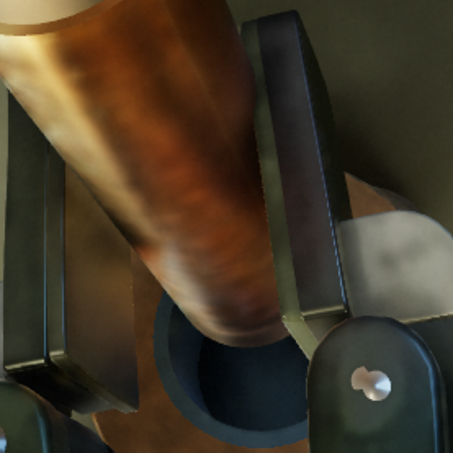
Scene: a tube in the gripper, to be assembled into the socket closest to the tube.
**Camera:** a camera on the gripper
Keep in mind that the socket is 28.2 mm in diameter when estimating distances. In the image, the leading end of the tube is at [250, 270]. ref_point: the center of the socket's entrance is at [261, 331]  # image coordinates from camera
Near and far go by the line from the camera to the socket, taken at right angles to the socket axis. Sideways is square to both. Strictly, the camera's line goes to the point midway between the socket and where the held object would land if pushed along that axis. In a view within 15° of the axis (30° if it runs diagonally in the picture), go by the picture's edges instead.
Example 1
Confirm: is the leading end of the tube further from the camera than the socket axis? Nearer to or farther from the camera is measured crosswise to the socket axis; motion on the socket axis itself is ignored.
yes
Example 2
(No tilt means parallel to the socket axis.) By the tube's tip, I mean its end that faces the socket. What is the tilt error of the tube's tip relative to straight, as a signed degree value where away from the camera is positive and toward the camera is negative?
-4.3°
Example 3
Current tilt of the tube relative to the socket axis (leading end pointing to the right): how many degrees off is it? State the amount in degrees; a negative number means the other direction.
0.2
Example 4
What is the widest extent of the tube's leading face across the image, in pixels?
157 px
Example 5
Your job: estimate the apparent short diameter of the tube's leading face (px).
145 px
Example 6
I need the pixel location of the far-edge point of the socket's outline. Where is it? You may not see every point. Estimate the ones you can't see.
[215, 253]
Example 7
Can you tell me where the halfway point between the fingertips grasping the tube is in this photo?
[172, 72]
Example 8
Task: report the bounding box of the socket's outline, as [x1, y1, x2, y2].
[167, 239, 357, 431]
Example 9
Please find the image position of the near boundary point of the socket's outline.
[310, 416]
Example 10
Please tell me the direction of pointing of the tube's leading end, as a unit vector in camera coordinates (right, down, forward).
[0.24, 0.51, 0.82]
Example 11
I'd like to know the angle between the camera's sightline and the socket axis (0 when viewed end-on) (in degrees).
17.0°
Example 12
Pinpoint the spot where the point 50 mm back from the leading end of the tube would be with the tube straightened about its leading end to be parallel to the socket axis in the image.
[173, 131]
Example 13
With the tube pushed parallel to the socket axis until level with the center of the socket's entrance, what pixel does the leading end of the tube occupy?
[255, 279]
